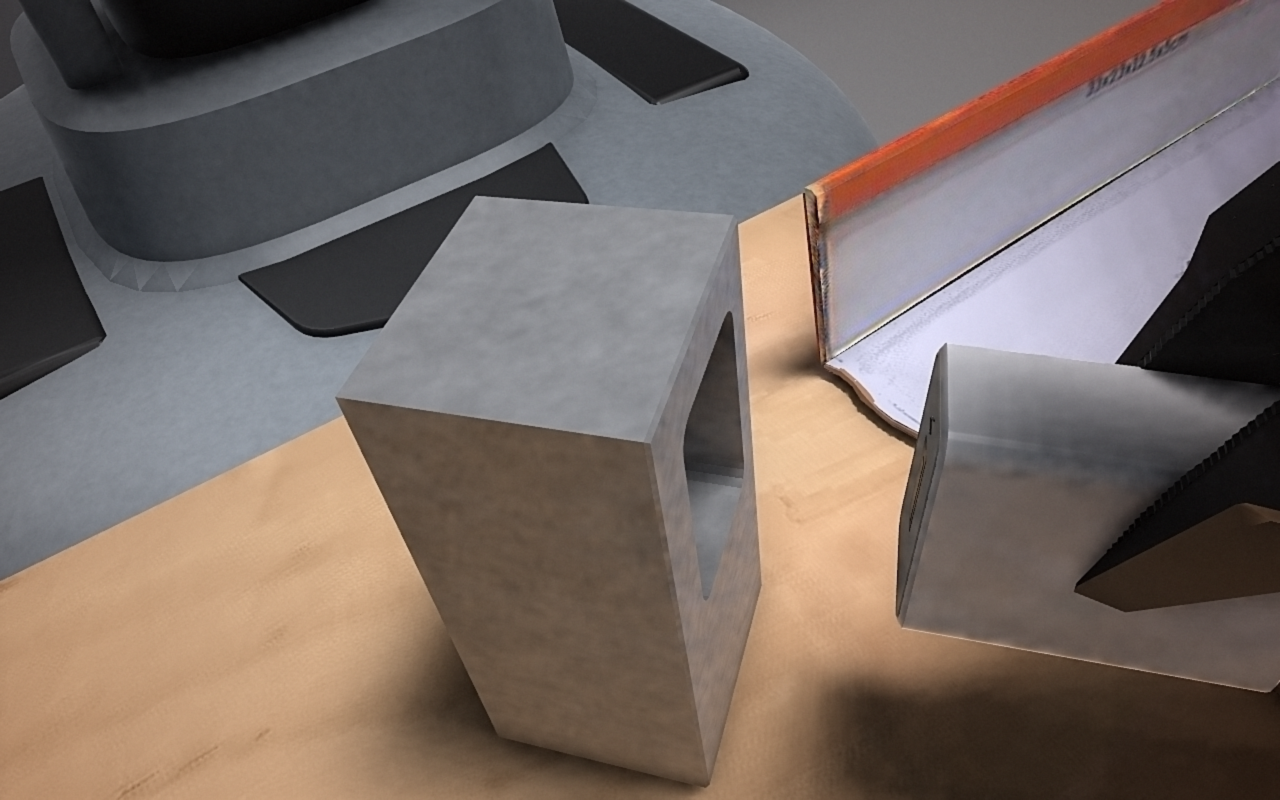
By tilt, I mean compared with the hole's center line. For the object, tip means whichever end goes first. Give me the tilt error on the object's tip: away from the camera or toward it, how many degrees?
Toward the camera, 7°
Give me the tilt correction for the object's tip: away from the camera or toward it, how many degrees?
Away from the camera, 7°
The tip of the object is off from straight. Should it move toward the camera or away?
away
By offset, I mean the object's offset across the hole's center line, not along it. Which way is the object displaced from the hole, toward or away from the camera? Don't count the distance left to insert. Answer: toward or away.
away
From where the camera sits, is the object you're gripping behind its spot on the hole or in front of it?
Behind
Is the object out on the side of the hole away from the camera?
Yes
